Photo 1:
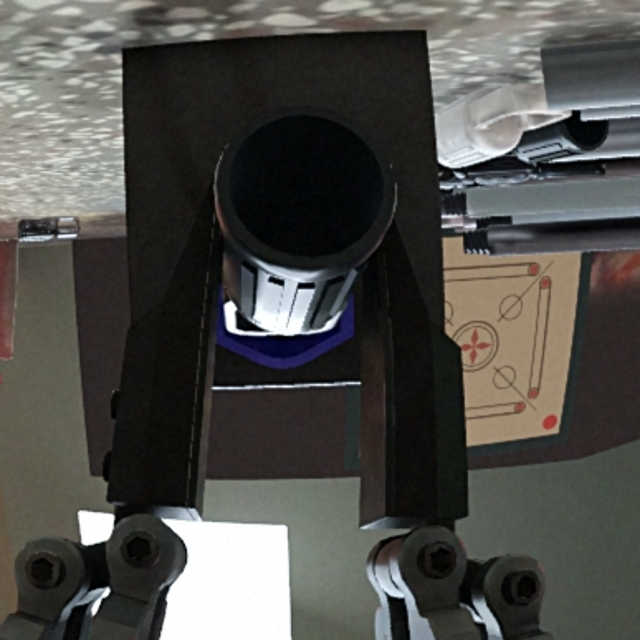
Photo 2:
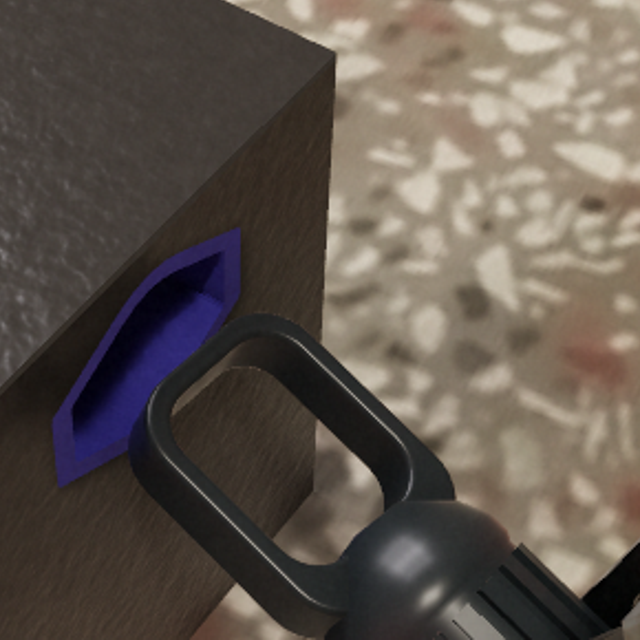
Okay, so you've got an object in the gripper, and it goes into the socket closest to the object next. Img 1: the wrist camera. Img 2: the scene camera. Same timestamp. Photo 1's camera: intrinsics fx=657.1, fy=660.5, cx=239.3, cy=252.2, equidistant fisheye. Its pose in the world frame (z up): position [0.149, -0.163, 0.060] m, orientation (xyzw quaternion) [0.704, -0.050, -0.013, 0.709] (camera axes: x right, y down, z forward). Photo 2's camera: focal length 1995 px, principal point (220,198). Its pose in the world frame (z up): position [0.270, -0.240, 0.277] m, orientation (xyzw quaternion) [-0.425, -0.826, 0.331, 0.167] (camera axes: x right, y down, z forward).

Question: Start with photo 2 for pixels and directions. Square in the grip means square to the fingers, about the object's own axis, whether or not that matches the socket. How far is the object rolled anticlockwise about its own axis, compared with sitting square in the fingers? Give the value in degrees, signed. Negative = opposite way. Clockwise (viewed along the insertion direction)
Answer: 4

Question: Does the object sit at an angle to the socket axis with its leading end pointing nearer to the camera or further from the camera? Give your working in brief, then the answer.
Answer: If it were straight, the object would be seen about 68° from end-on
It's seen about 82° from end-on
Its rear end leans 82 - 68 = 14° further from the camera, so its leading end points nearer to the camera
Answer: nearer

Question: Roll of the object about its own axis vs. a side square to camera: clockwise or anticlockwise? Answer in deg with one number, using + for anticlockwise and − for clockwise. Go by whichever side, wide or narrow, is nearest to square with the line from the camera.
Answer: -30

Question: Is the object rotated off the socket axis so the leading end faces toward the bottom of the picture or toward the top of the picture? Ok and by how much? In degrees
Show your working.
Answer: Leading end at (184,367)
30 mm back along its center line: (355,535)
If it were straight, that would be at (384,479)
The difference has a component of 63.7 px toward the bottom of the picture
At about 8.19 px/mm, that's 63.7 / 8.19 = 7.8 mm
Its rear end leans asin(7.8 / 30) = 15° that way, so its leading end points toward the top of the picture
Answer: 15° up
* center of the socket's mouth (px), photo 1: (281,313)
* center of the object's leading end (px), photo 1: (279,316)
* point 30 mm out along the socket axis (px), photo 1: (278,327)
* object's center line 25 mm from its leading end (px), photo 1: (284,290)
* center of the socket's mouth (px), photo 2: (151,354)
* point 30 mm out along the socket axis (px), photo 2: (348,465)
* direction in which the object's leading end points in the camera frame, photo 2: [-0.71, -0.68, 0.19]
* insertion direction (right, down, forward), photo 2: [-0.81, -0.42, 0.40]
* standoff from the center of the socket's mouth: 4.8 mm
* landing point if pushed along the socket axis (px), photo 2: (154,350)
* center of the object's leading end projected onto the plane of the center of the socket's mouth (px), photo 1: (279,314)

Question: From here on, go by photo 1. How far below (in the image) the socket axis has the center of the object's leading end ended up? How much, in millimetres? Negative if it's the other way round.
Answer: 0.2

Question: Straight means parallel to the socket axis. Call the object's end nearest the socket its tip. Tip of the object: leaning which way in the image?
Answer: Left

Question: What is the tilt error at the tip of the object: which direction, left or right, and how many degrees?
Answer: Left, 4°
